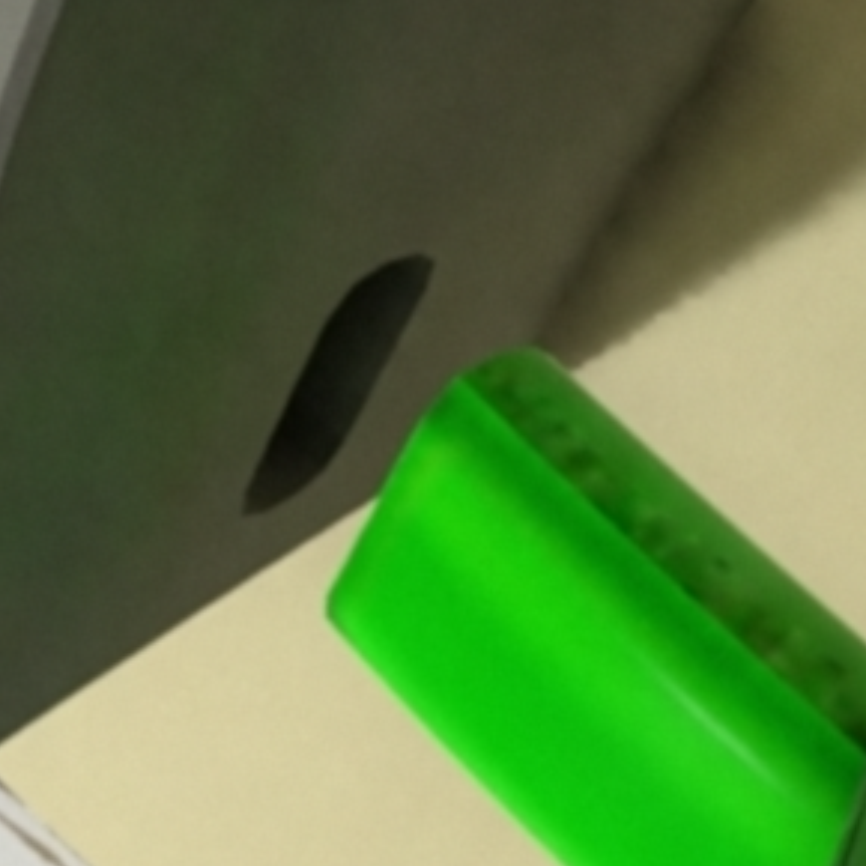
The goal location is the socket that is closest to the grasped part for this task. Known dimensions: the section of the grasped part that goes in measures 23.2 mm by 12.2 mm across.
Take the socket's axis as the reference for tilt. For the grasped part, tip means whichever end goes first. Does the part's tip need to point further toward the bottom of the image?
Yes
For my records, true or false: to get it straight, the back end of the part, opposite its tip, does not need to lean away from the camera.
False
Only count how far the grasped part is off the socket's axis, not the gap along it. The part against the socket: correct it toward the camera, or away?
away
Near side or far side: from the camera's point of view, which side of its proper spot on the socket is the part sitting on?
Near side
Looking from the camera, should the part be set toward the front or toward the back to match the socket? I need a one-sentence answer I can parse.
It should be set toward the back.
